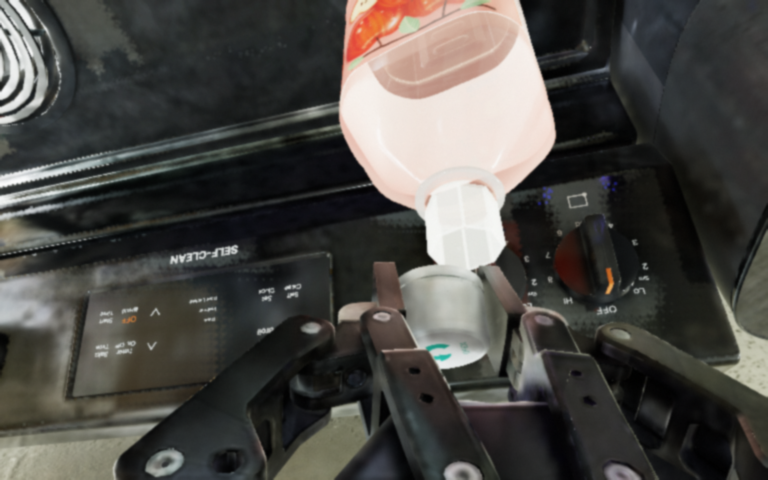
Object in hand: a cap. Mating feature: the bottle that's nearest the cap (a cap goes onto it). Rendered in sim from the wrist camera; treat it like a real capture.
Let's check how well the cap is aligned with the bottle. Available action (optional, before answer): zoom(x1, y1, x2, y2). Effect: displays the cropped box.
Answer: zoom(300, 160, 530, 390)
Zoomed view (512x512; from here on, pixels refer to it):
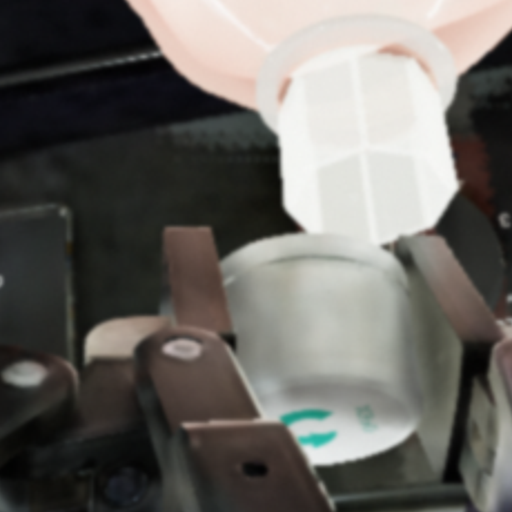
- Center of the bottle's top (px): [369, 199]
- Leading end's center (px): [304, 287]
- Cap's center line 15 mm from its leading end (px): [313, 374]
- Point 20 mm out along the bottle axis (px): [385, 311]
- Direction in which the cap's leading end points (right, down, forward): [-0.02, -0.79, 0.61]
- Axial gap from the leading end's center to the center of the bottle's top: 9 mm
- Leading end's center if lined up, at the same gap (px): [376, 248]
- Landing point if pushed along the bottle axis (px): [300, 239]
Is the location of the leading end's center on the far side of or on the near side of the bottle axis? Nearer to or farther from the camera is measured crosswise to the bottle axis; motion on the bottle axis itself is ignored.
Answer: Far side
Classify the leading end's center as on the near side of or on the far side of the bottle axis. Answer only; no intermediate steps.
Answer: Far side
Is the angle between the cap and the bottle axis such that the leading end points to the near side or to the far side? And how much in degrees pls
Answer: Near side, 1°
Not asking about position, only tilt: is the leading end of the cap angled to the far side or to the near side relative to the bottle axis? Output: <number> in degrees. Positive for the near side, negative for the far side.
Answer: 1
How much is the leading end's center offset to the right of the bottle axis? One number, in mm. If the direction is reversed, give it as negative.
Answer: -11
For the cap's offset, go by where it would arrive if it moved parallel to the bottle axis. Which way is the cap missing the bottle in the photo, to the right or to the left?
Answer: It's missing it to the left.
